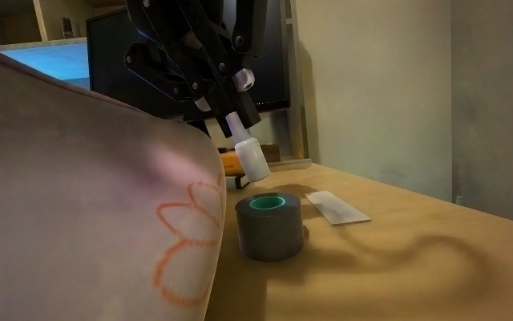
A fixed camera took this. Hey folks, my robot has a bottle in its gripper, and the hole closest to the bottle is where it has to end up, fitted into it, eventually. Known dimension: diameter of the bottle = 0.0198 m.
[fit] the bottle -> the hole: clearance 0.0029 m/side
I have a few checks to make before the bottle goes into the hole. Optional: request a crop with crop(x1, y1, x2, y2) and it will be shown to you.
crop(190, 70, 330, 210)
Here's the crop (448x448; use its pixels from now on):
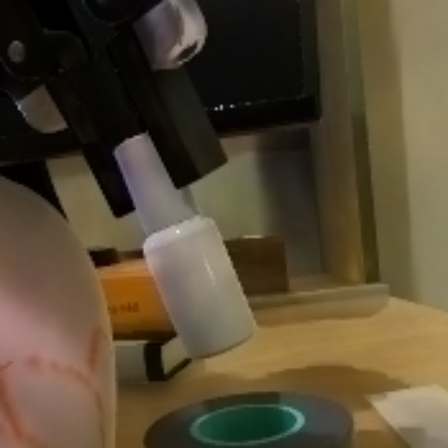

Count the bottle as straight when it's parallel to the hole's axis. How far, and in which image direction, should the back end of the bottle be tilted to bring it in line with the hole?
16° to the right

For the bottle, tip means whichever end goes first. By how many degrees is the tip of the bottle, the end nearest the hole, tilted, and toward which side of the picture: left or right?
16° to the right

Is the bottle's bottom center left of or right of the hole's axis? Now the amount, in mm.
Left, 3.8 mm

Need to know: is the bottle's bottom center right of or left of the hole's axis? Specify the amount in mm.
Left, 3.8 mm

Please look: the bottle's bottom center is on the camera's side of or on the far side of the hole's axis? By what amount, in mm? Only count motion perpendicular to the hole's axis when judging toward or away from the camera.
Far side, 3.6 mm

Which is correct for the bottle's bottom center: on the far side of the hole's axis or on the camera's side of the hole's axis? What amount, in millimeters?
Far side, 3.6 mm
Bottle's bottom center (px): [223, 345]
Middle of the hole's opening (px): [246, 422]
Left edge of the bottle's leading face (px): [188, 359]
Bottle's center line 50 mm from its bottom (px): [149, 165]
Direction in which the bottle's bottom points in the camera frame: [0.38, 0.92, 0.11]
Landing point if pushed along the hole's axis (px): [231, 419]
